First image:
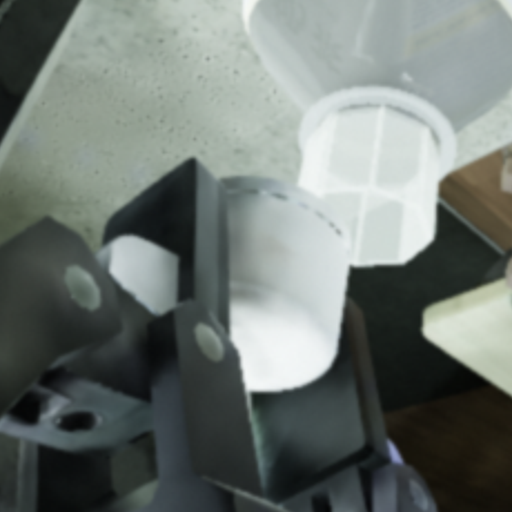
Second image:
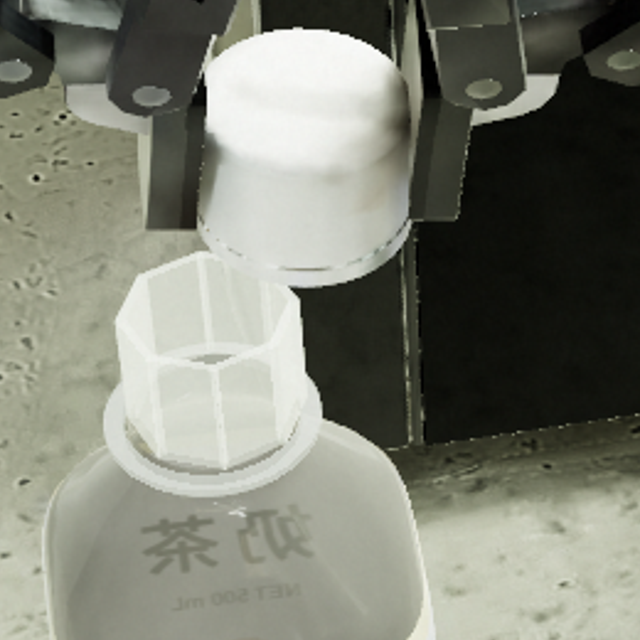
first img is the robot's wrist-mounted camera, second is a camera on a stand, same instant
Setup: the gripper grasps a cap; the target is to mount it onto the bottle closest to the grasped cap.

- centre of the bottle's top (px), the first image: x=362, y=228
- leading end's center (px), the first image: x=262, y=237
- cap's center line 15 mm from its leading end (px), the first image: x=245, y=307
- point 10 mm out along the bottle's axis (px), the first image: x=355, y=273
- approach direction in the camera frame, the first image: [0.15, -0.68, 0.72]
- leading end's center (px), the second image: x=303, y=213
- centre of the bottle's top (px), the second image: x=207, y=309
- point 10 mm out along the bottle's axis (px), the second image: x=202, y=256
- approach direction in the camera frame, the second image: [0.05, 0.74, 0.67]
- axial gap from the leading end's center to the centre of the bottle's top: 8.7 mm
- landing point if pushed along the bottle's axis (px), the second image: x=306, y=259
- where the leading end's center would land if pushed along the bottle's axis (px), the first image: x=272, y=198
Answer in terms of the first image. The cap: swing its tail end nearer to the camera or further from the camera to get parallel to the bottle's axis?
further
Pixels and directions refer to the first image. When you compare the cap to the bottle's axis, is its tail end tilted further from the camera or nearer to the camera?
nearer
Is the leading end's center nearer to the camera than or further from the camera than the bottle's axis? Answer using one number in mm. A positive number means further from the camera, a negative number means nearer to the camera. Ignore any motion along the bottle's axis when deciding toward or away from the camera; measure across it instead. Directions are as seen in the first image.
-4.1
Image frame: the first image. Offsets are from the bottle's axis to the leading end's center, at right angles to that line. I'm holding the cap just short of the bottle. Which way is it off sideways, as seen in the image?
Left.
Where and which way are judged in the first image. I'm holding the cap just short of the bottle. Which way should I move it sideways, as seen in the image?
Right.
